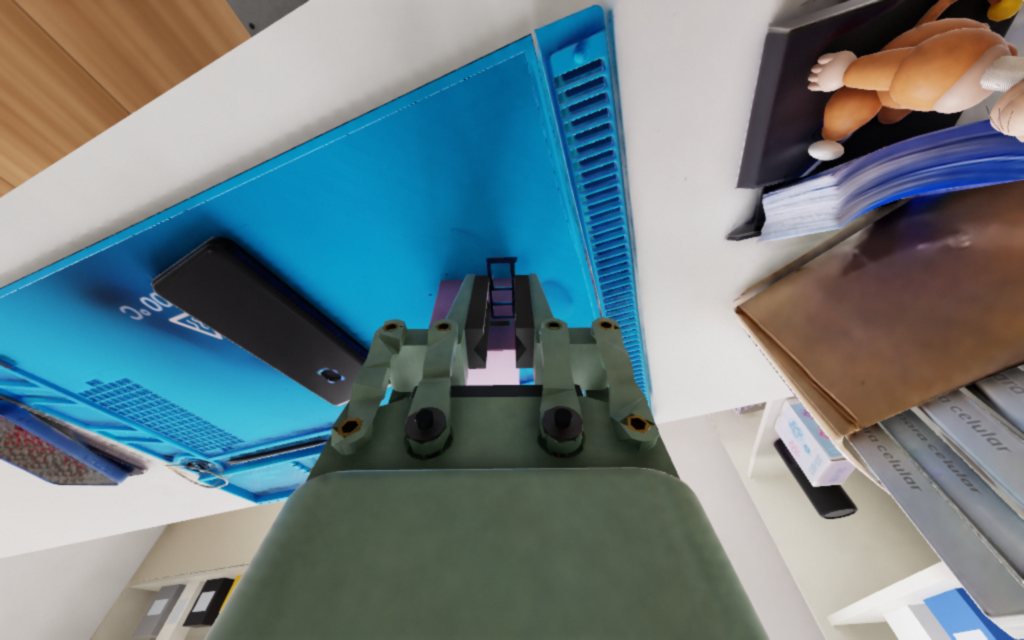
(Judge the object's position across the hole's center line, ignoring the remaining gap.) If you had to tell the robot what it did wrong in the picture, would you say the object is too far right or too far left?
I'd say it's too far right.

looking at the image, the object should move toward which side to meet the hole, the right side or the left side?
the left side

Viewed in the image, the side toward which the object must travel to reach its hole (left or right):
Left

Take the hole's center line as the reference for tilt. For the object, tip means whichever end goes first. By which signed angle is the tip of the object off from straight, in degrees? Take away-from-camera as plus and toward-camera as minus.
-5.4°

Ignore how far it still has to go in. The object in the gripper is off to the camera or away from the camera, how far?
To the camera, 2.4 mm.

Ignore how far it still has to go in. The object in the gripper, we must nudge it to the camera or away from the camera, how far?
Away from the camera, 2.4 mm.

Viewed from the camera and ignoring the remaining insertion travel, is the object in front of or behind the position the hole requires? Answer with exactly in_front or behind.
in_front
